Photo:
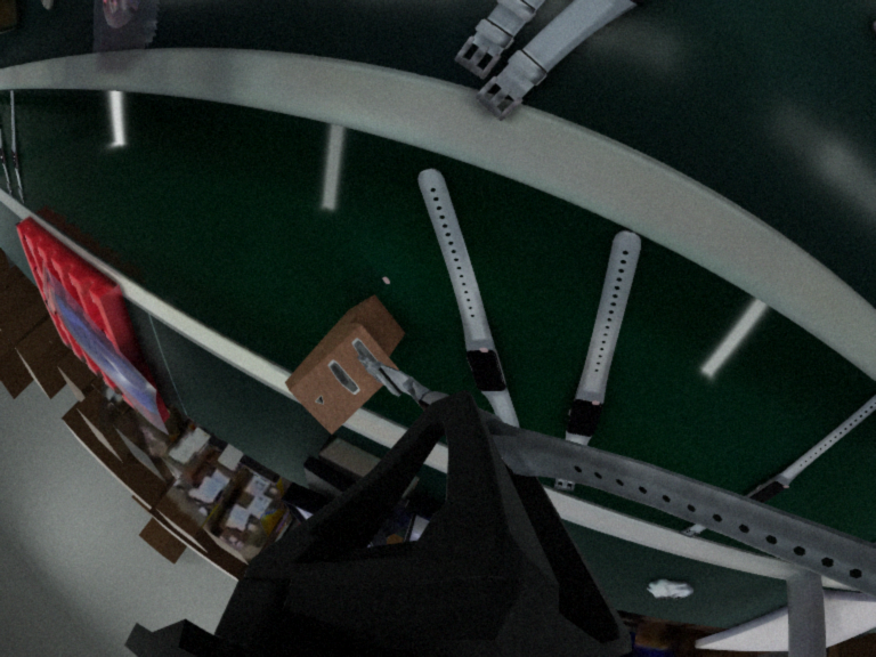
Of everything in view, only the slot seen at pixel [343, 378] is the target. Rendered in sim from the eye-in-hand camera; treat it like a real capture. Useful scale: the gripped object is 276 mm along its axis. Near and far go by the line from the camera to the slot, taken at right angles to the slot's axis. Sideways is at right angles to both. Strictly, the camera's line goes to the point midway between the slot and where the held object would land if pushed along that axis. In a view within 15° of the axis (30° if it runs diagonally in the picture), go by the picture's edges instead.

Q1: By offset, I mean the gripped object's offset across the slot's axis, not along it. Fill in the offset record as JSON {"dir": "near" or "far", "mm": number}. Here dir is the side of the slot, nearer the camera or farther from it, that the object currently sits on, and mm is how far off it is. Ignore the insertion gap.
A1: {"dir": "far", "mm": 5.0}
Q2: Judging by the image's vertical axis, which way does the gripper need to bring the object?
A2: Down
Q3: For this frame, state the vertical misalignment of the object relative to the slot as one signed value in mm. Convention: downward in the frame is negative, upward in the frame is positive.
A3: +12.7 mm
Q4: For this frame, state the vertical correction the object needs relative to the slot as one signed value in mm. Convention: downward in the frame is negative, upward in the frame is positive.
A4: -12.7 mm
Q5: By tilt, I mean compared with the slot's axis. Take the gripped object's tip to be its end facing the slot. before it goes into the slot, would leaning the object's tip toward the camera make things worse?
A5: yes
